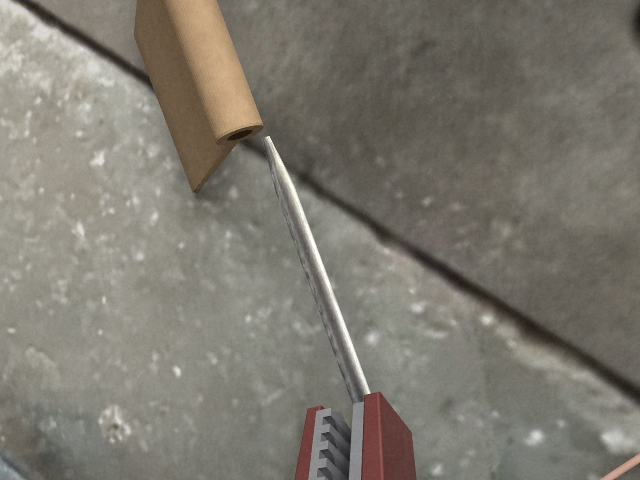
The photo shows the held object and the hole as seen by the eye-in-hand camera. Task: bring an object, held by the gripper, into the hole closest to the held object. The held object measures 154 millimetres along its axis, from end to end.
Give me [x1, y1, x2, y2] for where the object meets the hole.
[170, 100, 310, 240]
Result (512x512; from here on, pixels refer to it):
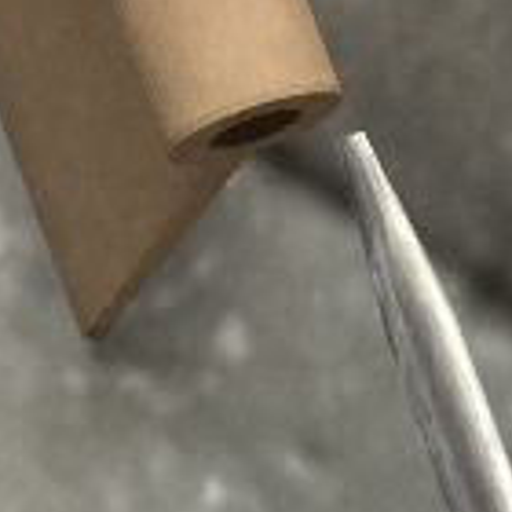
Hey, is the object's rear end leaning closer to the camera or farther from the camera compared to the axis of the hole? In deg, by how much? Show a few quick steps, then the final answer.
If it were straight, the object would be seen about 78° from end-on
It's seen about 78° from end-on
Its rear end leans 78 - 78 = 0°
Answer: 0°
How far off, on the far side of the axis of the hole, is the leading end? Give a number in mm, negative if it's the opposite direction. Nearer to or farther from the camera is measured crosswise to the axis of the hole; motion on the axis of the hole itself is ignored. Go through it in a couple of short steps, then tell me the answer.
Leading end at (350, 138), hole at (255, 129)
Gap along the axis ≈ 0.9 mm
Pushed straight in, it lands at (346, 126)
Its miss has a component of 28.1 px farther from the camera
Scale that way ≈ 3.38 px/mm
Offset = 28.1 / 3.38 = 8.3 mm
Answer: 8.3
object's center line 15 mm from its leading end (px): (426, 344)
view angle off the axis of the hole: 77°
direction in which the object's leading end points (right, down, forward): [-0.35, -0.94, 0.00]
